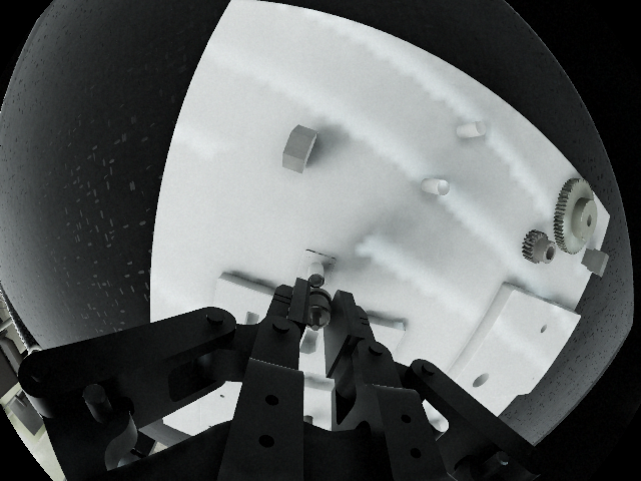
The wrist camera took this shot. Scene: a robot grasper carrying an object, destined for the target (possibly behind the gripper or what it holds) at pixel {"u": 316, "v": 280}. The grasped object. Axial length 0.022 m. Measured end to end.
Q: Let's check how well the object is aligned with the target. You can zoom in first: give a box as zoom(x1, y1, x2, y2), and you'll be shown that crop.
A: zoom(250, 260, 360, 370)
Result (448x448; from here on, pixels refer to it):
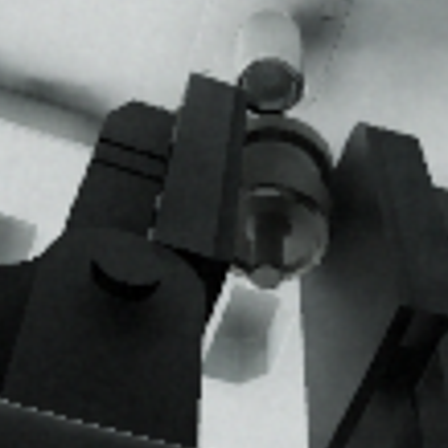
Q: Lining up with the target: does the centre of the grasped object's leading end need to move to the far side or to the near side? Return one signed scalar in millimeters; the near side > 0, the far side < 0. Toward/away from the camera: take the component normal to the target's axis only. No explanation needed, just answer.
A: 9.4
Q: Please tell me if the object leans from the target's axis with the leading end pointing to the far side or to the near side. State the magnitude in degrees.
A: near side, 3 deg
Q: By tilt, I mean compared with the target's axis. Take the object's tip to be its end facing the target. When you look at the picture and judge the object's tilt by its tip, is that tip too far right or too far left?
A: The tip is too far right.
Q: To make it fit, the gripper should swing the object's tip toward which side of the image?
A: Left
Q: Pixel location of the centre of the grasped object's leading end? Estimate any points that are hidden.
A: (272, 164)
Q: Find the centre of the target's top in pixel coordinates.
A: (269, 87)
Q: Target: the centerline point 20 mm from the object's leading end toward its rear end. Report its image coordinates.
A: (266, 265)
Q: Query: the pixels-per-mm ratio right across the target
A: 8.4
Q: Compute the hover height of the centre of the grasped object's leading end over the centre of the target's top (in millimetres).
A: 2.3 mm
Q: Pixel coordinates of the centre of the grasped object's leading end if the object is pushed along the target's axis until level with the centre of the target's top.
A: (271, 155)
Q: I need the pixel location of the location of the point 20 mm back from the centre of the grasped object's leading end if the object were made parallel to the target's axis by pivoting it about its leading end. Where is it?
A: (273, 258)
